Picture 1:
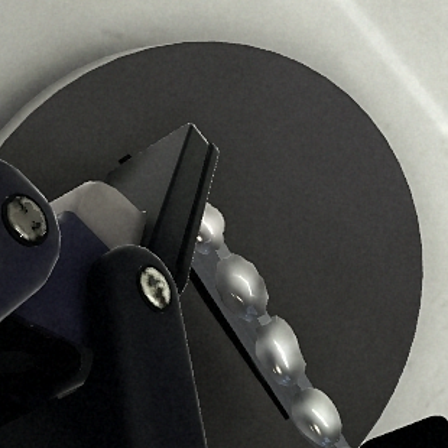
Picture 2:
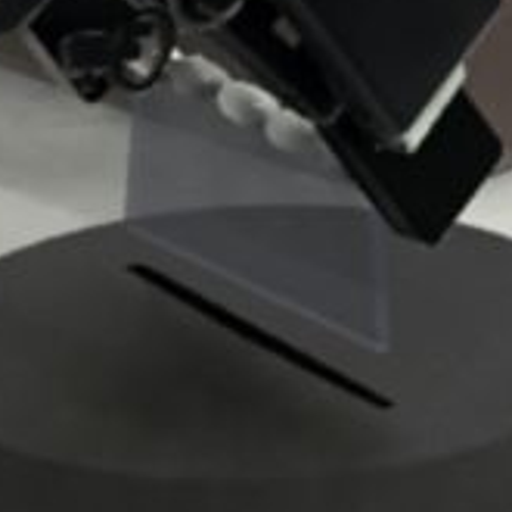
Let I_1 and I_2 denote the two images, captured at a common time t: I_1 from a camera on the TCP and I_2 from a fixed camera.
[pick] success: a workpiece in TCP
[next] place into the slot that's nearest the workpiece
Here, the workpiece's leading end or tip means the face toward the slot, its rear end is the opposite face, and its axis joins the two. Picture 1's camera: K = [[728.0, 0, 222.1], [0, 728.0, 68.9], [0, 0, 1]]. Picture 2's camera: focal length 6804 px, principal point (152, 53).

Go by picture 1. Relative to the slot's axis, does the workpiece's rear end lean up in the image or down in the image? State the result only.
up

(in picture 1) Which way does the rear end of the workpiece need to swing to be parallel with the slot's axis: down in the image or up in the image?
down

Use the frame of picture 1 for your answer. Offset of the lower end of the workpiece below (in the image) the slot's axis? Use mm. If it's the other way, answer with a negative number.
-0.5

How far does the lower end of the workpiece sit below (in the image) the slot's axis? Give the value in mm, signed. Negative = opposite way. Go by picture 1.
-0.5
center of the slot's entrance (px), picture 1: (209, 293)
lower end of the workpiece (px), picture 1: (220, 301)
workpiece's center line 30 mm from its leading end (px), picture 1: (274, 344)
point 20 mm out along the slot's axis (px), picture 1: (239, 321)
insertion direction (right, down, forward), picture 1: [-0.33, 0.00, 0.94]
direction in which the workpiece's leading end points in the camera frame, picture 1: [-0.34, 0.03, 0.94]
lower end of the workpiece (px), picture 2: (252, 288)
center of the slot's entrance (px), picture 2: (255, 334)
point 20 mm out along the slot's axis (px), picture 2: (250, 220)
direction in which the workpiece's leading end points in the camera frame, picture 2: [0.03, 0.95, 0.31]
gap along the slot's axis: 7.9 mm
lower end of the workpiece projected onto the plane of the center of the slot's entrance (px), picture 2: (254, 333)
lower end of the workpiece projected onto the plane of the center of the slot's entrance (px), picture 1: (209, 290)

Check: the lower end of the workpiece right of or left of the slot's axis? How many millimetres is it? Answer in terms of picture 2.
0.0 mm

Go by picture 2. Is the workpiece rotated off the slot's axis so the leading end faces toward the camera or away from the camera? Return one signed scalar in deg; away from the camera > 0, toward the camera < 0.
-2

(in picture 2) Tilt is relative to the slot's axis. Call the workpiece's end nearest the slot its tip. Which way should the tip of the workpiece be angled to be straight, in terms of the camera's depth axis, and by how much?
Away from the camera, 2°
